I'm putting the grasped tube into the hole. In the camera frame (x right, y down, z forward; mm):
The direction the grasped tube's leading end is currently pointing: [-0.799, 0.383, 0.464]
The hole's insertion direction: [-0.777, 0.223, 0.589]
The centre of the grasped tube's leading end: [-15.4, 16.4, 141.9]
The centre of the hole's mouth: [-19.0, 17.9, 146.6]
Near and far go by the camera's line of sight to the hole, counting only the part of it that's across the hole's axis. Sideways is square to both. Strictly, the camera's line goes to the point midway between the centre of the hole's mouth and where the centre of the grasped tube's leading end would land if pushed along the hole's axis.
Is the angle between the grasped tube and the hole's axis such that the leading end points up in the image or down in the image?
down

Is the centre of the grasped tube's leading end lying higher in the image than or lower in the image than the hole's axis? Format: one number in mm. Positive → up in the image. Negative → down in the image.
+0.2

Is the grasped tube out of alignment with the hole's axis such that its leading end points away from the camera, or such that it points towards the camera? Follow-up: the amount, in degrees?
7.2 degrees towards

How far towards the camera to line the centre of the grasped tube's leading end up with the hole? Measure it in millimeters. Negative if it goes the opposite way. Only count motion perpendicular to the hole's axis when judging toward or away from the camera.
-1.6
